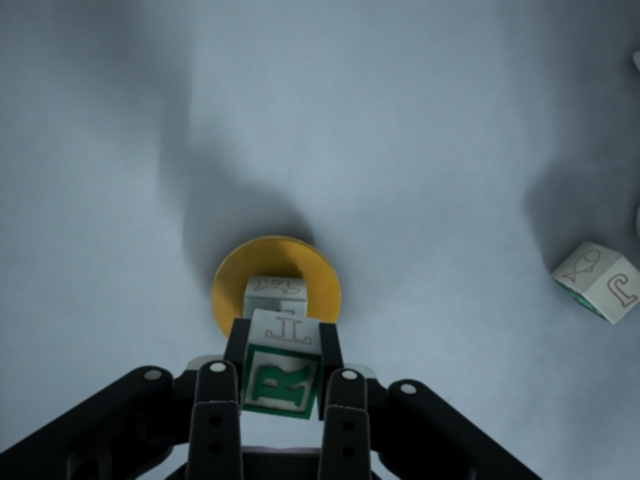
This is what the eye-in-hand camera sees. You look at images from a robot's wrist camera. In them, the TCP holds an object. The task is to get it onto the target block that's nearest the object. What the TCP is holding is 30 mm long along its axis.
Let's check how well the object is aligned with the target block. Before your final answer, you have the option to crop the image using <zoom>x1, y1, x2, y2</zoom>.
<zoom>220, 230, 400, 410</zoom>
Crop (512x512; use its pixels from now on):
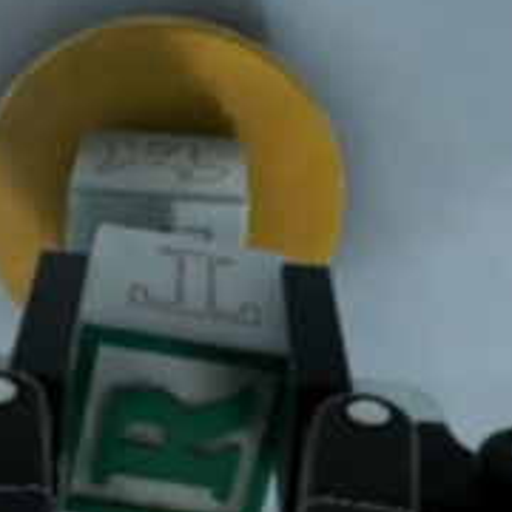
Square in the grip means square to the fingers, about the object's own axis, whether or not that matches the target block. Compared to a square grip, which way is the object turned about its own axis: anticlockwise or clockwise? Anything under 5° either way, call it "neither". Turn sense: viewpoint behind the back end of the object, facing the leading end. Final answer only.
Clockwise
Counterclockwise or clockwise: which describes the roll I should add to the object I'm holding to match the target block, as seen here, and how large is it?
Counterclockwise, 7°.
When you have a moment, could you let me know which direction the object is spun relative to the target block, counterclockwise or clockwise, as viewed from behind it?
Clockwise
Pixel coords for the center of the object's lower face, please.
[177, 321]
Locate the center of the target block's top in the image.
[153, 276]
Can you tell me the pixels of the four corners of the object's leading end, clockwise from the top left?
[99, 218], [291, 252], [251, 418], [66, 389]
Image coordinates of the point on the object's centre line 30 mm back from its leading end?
[172, 435]
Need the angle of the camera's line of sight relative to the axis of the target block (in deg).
26°
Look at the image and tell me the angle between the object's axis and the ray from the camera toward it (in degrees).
30°
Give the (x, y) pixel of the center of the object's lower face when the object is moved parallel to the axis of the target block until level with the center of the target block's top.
[179, 280]
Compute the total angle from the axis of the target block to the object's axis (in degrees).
2°
